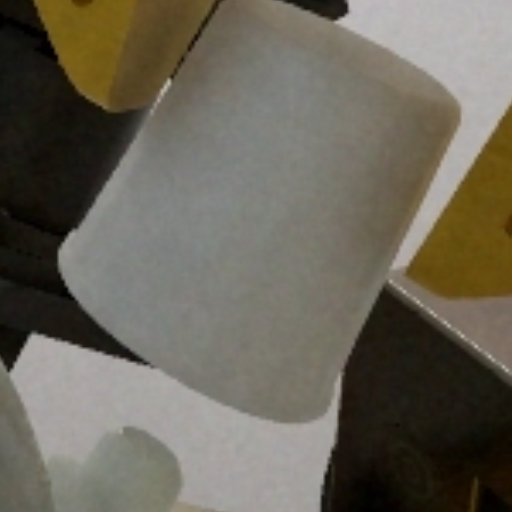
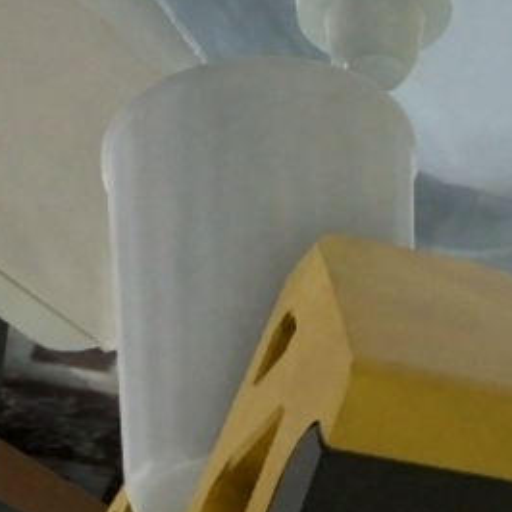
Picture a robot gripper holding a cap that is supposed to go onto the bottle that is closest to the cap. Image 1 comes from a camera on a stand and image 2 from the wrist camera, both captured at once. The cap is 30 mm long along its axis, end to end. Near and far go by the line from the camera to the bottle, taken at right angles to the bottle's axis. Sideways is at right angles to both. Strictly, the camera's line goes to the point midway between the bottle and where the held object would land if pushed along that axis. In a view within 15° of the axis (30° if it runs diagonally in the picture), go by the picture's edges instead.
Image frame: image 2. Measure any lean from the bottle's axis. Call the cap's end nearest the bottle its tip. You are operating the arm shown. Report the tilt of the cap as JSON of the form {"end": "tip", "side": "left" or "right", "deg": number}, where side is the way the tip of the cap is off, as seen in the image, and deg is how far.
{"end": "tip", "side": "left", "deg": 4}

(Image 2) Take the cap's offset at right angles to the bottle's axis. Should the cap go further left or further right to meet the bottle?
right

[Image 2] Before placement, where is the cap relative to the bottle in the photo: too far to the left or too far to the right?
It's too far to the left.

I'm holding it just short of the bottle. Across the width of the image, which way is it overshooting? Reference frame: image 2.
To the left.
